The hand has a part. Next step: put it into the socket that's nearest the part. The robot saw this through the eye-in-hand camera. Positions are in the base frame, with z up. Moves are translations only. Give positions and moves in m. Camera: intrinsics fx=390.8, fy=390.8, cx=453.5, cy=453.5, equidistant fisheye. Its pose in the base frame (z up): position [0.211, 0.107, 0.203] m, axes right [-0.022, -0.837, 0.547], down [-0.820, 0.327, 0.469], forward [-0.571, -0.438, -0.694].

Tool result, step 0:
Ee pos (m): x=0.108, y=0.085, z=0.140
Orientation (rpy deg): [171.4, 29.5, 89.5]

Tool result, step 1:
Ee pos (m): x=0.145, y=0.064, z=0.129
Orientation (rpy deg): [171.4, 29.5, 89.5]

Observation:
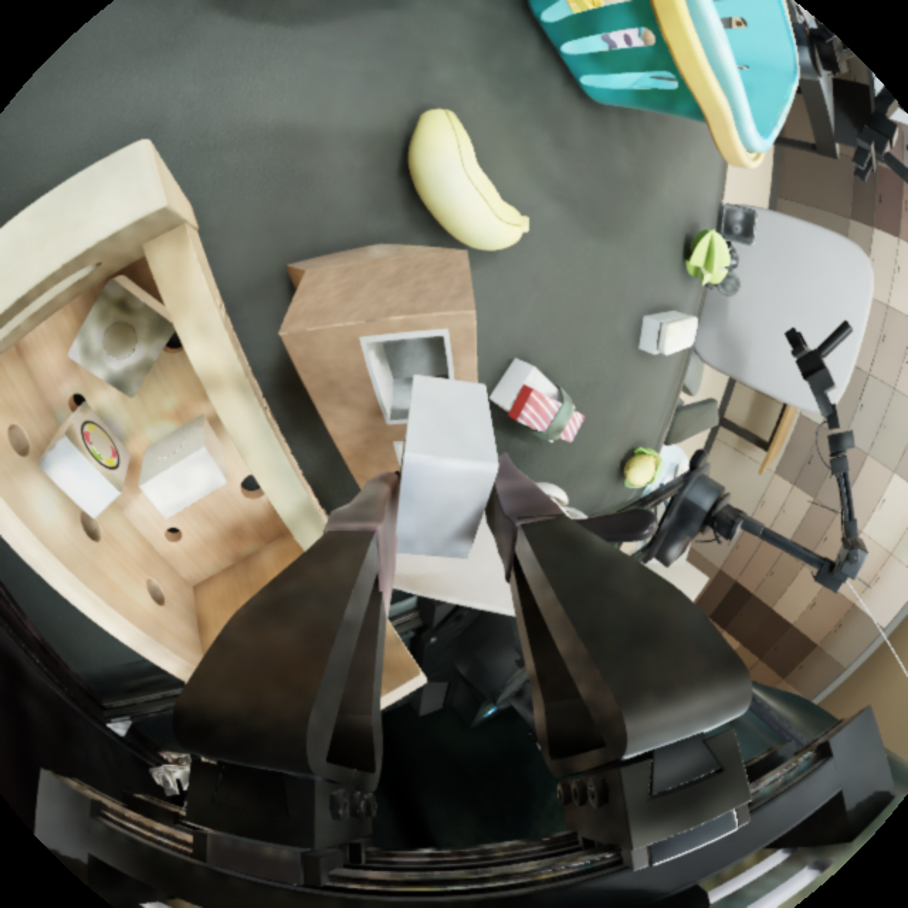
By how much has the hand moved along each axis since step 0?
x=0.037, y=-0.021, z=-0.011
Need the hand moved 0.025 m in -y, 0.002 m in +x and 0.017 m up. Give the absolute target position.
x=0.147, y=0.039, z=0.146
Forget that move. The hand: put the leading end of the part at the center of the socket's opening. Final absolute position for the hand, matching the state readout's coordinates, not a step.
x=0.153, y=0.063, z=0.109
